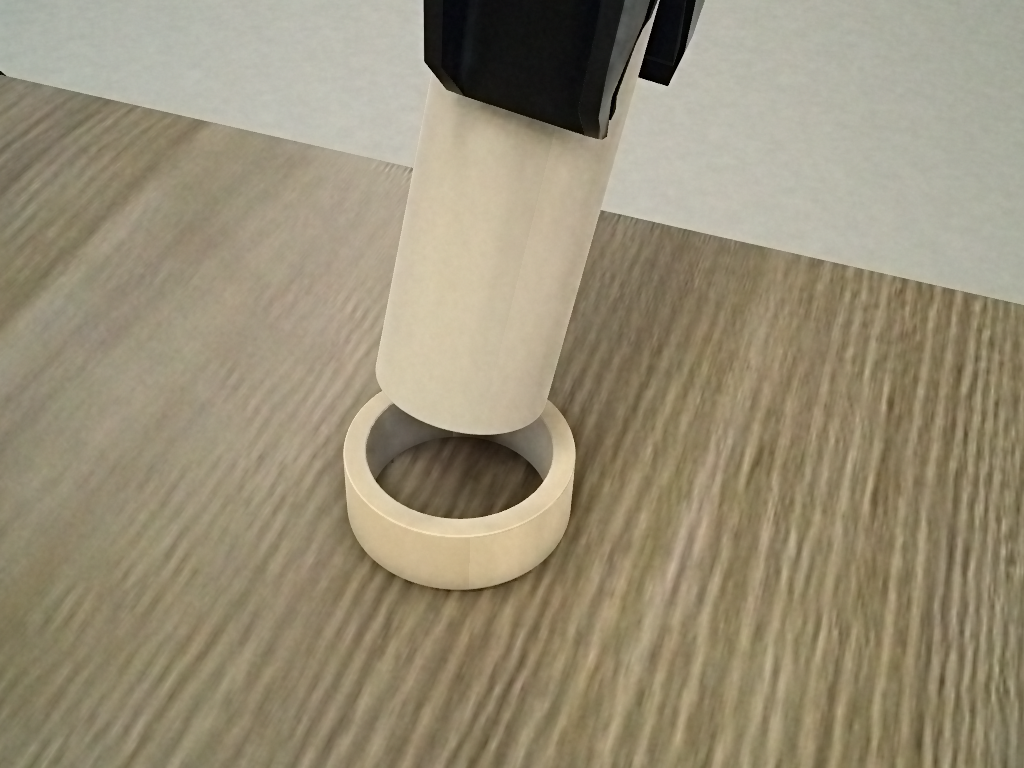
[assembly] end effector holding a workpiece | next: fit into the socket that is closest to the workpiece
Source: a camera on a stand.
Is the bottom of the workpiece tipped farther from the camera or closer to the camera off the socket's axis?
closer
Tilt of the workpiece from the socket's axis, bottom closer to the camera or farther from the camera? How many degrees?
10° closer
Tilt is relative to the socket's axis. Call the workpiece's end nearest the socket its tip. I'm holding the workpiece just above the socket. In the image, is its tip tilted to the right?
No
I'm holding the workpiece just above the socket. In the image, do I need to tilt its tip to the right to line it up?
Yes
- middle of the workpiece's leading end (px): (461, 383)
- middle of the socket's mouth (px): (459, 446)
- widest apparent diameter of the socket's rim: 186 px
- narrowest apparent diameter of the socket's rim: 134 px
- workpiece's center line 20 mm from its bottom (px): (485, 279)
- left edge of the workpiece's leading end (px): (375, 368)
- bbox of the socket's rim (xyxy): [367, 383, 552, 517]
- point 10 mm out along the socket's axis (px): (460, 405)
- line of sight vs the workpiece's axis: 57°
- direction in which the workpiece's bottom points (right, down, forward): [-0.22, 0.82, 0.53]
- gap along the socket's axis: 0.015 m
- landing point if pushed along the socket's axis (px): (460, 446)
